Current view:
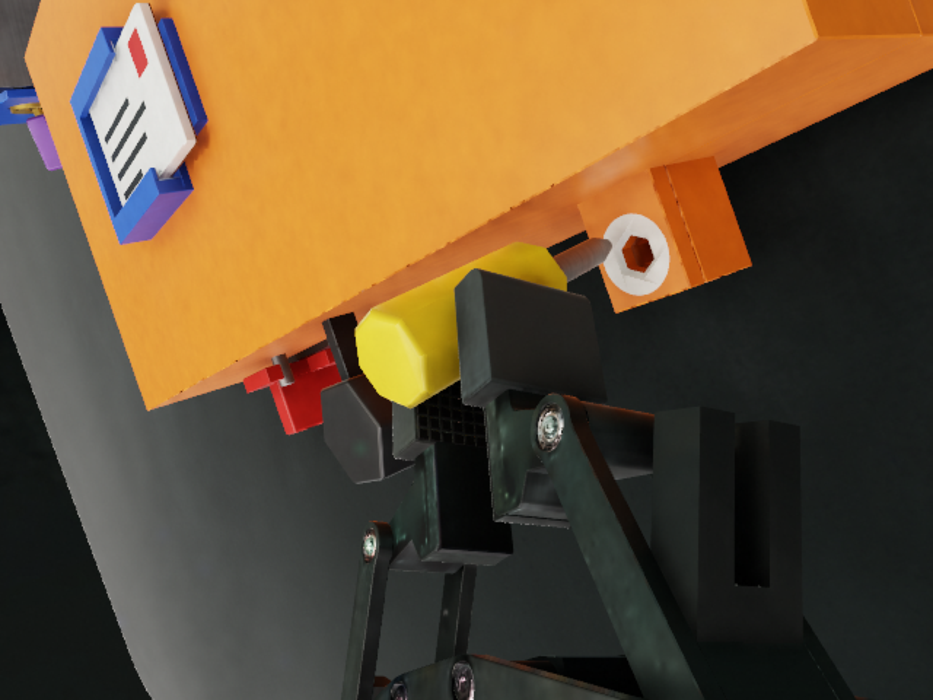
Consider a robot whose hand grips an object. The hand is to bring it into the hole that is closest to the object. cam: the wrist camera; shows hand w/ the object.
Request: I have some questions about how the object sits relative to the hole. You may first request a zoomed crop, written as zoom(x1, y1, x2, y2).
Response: zoom(500, 130, 690, 320)
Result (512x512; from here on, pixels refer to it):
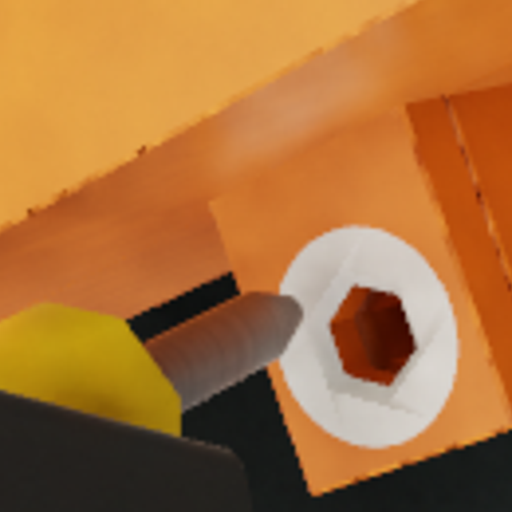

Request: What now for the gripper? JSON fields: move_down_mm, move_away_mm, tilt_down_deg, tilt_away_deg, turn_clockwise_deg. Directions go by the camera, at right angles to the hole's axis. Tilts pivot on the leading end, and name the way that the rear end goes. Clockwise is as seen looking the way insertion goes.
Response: {"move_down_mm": 3.2, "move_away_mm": -3.7, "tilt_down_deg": -8, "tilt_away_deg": 4, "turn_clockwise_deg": 0}

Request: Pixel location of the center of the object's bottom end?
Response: [290, 310]

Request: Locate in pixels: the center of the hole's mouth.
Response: [363, 338]

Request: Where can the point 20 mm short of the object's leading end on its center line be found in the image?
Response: [114, 403]

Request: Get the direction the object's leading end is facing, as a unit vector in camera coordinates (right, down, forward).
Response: [0.66, -0.37, 0.65]

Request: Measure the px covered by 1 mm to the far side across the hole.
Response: 12.0

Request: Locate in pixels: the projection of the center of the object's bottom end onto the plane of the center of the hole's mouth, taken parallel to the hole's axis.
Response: [308, 305]

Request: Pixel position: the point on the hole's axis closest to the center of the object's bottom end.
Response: [344, 344]
